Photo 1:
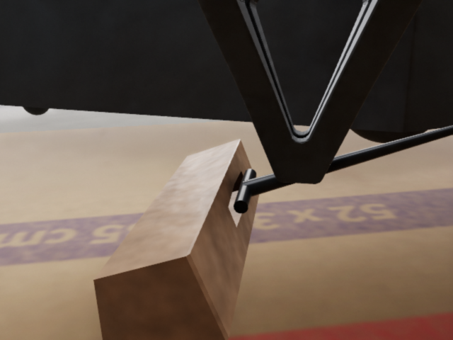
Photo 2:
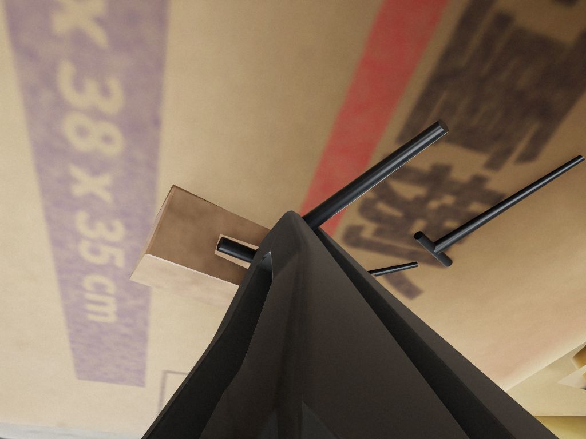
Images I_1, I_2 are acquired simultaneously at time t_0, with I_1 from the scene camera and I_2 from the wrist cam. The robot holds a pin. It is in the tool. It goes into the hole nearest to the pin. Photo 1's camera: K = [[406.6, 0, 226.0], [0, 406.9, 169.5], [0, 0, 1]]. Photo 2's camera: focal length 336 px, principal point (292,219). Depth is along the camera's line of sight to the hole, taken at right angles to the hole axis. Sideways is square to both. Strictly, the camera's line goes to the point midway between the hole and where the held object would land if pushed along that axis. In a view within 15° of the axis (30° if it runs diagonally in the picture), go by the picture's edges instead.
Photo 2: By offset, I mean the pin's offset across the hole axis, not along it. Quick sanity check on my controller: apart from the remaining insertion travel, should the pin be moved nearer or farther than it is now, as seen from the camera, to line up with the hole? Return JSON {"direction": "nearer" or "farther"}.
{"direction": "farther"}
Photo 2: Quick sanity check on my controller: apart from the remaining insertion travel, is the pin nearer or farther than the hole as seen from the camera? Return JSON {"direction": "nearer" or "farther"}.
{"direction": "nearer"}
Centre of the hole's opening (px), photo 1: (239,196)
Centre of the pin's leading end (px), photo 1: (239,191)
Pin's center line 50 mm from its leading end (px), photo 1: (384,149)
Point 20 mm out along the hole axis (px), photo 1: (294,180)
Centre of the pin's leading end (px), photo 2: (255,261)
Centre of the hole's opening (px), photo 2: (260,260)
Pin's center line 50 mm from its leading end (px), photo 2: (357,187)
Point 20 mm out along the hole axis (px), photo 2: (291,237)
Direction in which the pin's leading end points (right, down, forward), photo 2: [-0.54, 0.42, 0.73]
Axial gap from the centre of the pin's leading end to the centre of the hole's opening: 0 mm
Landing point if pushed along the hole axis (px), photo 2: (255,261)
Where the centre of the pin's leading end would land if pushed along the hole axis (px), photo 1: (238,191)
